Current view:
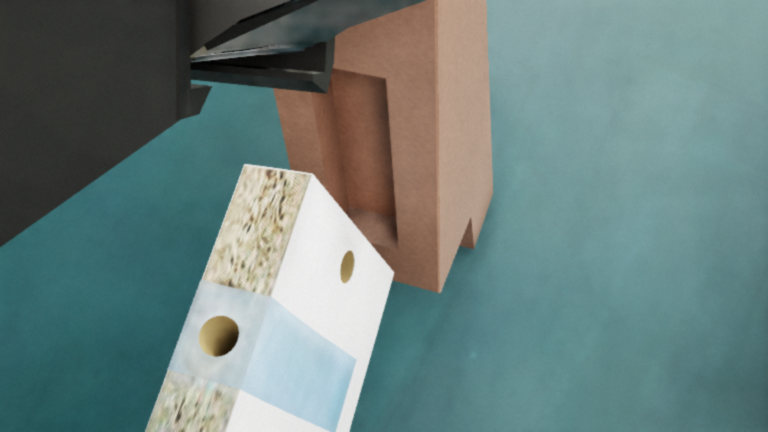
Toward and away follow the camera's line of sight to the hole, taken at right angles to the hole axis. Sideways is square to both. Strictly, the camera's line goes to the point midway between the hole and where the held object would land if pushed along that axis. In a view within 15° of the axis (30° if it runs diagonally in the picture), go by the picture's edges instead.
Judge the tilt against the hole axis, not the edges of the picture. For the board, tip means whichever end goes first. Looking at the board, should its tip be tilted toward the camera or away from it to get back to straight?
away
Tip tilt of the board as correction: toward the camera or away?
As correction, the tip should be tilted 16° away from the camera.
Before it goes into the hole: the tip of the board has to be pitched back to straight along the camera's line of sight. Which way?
Away from the lens
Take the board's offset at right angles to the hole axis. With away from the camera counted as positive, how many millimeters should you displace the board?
-0.8 mm
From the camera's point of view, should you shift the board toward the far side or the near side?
The near side
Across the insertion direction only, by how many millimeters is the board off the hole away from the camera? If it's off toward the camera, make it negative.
+0.8 mm
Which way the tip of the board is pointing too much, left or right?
It points too much to the left.
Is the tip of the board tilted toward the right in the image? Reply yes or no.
no
